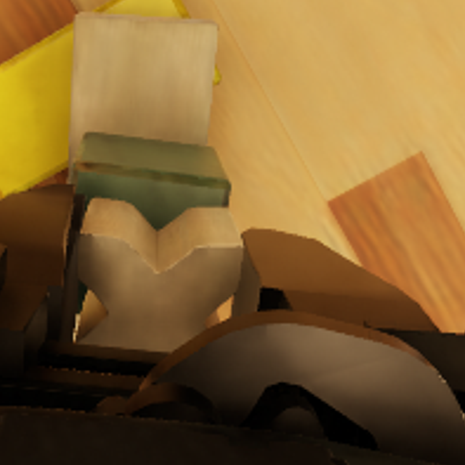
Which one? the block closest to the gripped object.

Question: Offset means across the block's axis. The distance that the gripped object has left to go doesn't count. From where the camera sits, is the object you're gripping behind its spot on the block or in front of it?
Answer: Behind

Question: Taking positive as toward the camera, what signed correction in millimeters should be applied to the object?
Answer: +2.2 mm

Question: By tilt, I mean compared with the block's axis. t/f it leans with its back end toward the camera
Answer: true

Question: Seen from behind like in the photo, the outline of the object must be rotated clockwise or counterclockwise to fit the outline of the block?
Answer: clockwise

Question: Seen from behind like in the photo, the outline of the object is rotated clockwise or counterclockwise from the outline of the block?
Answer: counterclockwise

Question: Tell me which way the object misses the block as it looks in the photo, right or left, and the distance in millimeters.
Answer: Right, 2.2 millimeters
